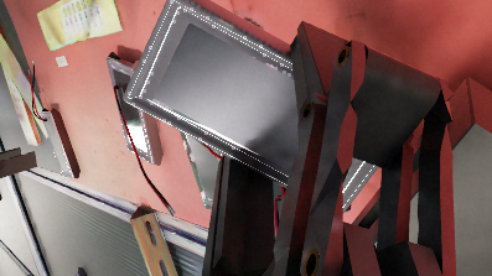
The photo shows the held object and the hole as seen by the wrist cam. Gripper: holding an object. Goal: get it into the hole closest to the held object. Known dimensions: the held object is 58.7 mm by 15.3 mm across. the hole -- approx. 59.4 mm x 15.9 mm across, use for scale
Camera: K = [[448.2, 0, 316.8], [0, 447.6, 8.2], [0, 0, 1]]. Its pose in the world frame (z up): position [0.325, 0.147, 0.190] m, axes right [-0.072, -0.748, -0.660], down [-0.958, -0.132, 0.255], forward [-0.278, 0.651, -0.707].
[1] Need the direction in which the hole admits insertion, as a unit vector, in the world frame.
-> [-0.55, -0.76, -0.35]
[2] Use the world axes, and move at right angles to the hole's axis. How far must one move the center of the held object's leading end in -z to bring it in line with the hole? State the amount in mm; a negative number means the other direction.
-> -7.5
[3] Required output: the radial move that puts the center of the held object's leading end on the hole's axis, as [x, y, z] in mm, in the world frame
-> [-6.4, 1.2, 7.5]
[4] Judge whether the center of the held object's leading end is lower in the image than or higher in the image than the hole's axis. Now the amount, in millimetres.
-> 9.9 mm higher
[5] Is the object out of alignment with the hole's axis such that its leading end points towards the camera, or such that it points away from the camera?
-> away
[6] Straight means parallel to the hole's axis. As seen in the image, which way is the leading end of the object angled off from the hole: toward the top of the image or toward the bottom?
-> top
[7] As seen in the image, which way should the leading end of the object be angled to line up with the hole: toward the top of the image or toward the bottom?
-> bottom
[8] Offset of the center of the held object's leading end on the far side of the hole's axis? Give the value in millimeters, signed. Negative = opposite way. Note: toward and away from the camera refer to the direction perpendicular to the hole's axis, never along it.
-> 0.4
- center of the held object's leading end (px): (381, 167)
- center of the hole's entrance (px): (386, 198)
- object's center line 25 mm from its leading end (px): (332, 140)
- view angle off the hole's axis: 76 degrees
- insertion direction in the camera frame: [0.84, 0.54, -0.09]
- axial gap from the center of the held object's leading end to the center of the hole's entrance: 8.0 mm
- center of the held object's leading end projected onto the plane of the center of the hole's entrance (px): (397, 177)
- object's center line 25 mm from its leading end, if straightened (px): (334, 135)
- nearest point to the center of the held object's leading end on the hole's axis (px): (370, 187)
